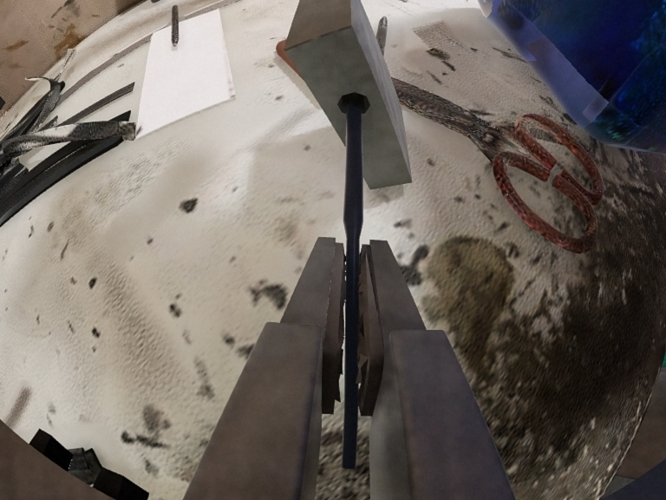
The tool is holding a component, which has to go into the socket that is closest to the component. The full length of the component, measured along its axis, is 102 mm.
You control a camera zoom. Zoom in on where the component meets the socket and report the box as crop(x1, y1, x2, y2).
crop(290, 40, 420, 170)
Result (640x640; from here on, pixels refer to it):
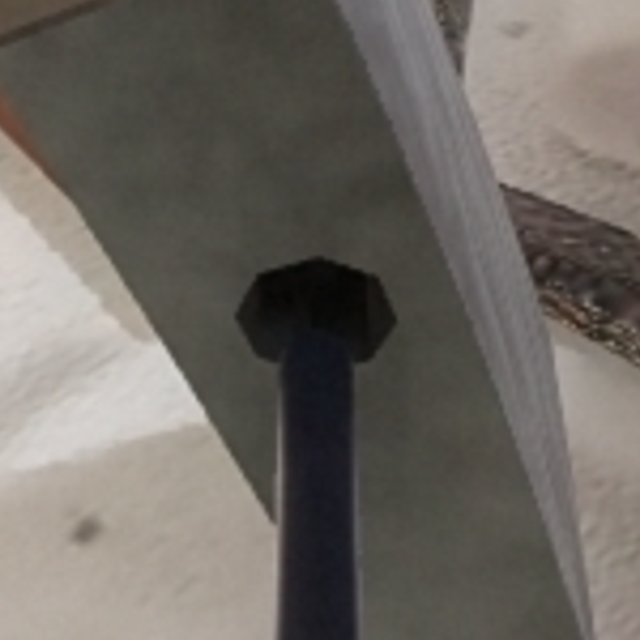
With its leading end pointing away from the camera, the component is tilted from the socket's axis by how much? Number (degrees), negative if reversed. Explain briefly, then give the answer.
If it were straight, the component would be seen about 42° from end-on
It's seen about 35° from end-on
Its tail end leans 42 - 35 = 7° towards the camera, so its leading end points away from the camera
So: 7
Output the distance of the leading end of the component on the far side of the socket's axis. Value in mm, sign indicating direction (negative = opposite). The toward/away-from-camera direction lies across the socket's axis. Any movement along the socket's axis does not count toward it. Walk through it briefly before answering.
Leading end at [316, 357], socket at [316, 317]
Gap along the axis ≈ 2.4 mm
Pushed straight in, it lands at [315, 335]
Its miss has a component of 17.7 px away from the camera
Scale that way ≈ 10.2 px/mm
Offset = 17.7 / 10.2 = 1.7 mm
So: 1.7
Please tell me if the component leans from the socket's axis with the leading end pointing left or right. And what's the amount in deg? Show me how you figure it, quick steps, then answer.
Leading end at [316, 357]
20 mm back along its center line: [317, 543]
If it were straight, that would be at [319, 571]
The difference has a component of 1.2 px left
At about 16.17 px/mm, that's 1.2 / 16.17 = 0.1 mm
Its tail end leans asin(0.1 / 20) = 0° that way
So: 0°
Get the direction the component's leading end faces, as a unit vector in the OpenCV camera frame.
[0.04, -0.88, 0.48]
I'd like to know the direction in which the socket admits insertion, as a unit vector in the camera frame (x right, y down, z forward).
[0.03, -0.93, 0.36]
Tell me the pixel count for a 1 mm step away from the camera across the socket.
10.3
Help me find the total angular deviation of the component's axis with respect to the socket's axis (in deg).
7
